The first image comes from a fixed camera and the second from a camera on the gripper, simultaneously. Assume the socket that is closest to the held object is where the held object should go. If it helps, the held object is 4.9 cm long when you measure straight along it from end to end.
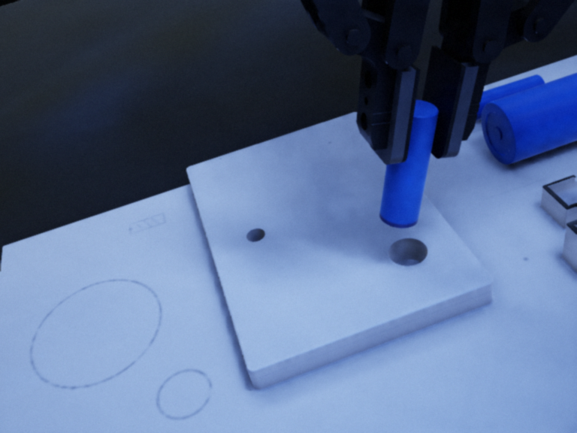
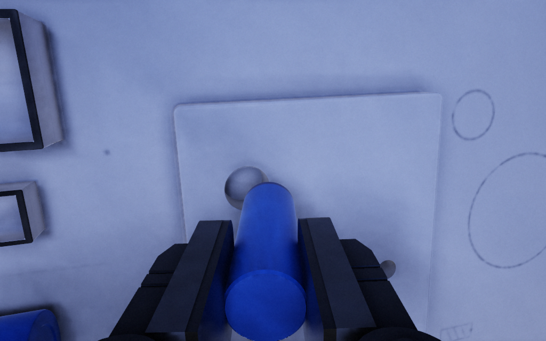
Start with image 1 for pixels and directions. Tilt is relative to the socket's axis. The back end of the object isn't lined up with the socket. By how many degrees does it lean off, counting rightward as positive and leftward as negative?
+12°
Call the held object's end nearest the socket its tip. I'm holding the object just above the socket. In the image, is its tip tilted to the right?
No
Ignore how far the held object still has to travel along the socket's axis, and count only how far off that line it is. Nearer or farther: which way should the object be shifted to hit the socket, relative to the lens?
Farther
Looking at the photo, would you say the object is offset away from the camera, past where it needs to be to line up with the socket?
No
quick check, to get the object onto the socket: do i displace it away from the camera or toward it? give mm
away from the camera, 1.2 mm
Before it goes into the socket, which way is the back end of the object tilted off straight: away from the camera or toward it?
The back end is tilted 9° away from the camera.
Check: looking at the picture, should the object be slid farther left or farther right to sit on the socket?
Farther right
